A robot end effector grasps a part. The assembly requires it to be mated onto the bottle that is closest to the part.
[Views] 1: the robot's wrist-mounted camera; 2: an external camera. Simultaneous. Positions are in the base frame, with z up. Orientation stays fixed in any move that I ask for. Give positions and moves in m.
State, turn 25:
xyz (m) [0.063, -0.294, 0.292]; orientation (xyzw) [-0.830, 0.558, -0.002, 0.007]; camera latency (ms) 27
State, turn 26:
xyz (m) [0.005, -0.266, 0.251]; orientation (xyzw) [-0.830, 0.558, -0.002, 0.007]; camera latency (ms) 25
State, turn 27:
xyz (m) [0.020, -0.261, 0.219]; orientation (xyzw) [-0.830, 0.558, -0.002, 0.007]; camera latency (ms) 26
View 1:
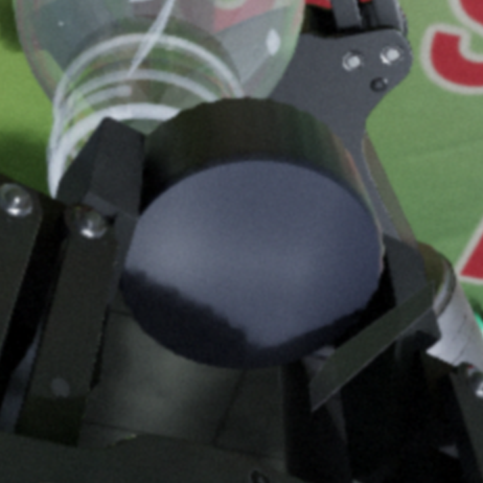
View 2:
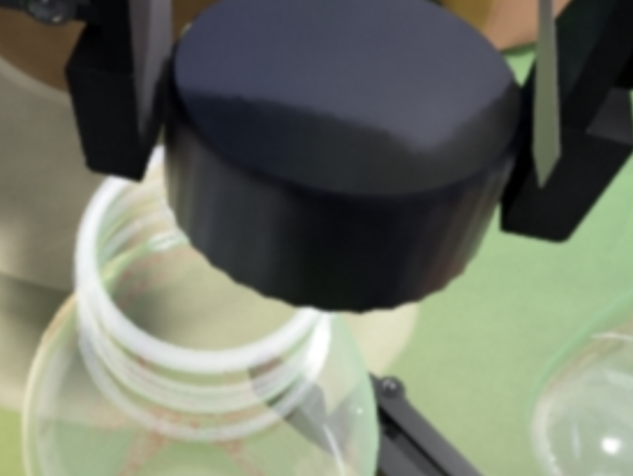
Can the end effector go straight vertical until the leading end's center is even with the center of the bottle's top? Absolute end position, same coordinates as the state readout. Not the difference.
[0.020, -0.261, 0.214]
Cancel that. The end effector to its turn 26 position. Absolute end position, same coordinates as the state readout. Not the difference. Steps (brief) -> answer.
Now at [0.020, -0.261, 0.219]
Move by [-0.015, -0.005, 0.032]
x: 0.020 - 0.015 = 0.005
y: -0.261 - 0.005 = -0.266
z: 0.219 + 0.032 = 0.251
Answer: [0.005, -0.266, 0.251]
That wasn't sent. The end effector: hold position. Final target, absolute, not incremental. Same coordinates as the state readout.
[0.020, -0.261, 0.219]
